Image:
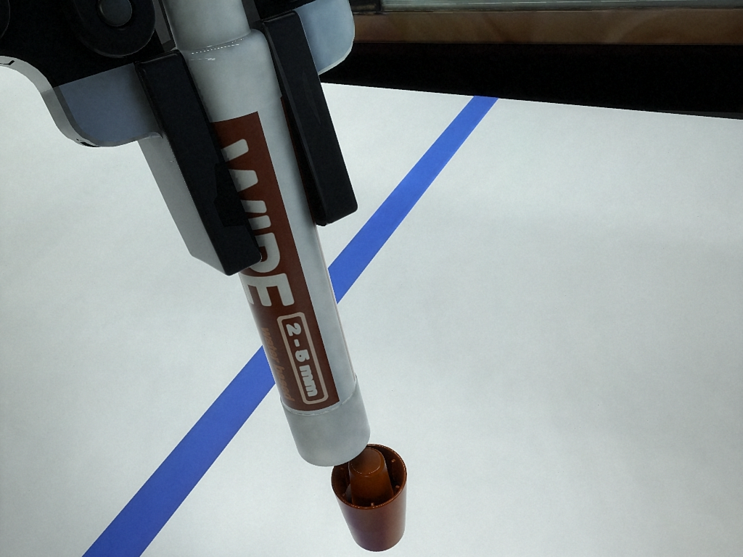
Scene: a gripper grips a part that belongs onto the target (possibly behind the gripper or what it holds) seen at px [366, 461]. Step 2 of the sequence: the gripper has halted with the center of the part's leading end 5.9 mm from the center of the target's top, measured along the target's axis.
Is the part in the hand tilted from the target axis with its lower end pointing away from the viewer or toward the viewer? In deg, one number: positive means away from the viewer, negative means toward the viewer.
-8

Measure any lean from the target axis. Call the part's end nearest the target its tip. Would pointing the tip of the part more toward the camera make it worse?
Yes

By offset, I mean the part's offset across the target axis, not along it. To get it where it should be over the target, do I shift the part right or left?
right

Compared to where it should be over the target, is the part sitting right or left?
left

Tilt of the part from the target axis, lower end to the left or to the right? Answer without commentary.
Right

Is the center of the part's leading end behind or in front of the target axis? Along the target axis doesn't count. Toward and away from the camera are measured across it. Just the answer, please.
Behind

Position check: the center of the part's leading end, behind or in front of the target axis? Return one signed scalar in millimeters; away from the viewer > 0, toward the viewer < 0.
4.0
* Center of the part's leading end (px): x=333, y=438
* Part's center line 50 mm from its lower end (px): x=279, y=258
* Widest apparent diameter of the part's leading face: 76 px
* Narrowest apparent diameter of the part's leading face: 53 px
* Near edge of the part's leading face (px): x=338, y=465
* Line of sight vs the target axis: 37 degrees
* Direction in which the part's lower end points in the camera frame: [0.19, 0.84, 0.51]
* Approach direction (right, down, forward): [0.11, 0.78, 0.62]
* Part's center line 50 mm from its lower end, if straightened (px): x=296, y=272
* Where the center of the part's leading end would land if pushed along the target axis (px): x=337, y=453
